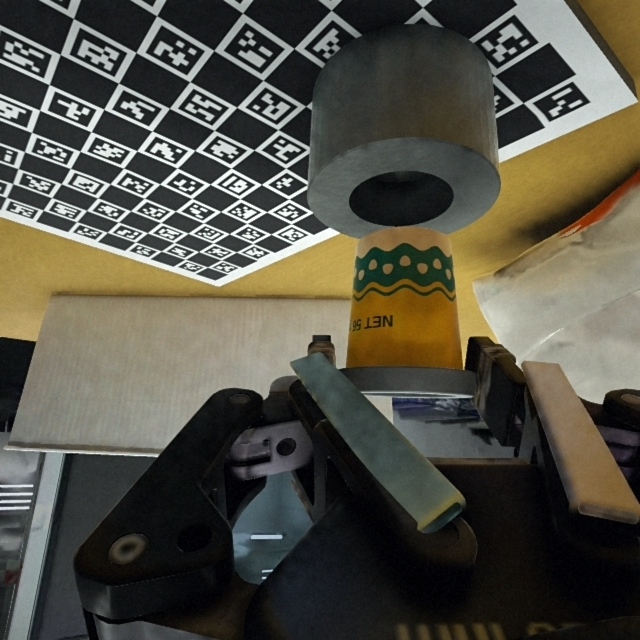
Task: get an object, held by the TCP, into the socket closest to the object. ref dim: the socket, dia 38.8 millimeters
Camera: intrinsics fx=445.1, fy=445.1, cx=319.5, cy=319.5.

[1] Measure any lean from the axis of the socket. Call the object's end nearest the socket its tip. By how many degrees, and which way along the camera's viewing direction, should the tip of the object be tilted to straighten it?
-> 5° away from the camera

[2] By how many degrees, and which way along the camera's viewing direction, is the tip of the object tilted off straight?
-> 5° toward the camera

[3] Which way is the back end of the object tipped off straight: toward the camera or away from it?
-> The back end is tipped away from the camera.

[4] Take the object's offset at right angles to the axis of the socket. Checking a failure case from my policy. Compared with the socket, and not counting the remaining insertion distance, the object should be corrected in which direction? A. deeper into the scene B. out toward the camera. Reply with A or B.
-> B

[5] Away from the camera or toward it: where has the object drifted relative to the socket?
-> Away from it

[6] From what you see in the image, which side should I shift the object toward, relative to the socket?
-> The left

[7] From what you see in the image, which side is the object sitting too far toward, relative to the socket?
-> The right

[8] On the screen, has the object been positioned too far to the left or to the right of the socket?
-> It has been positioned too far to the right.
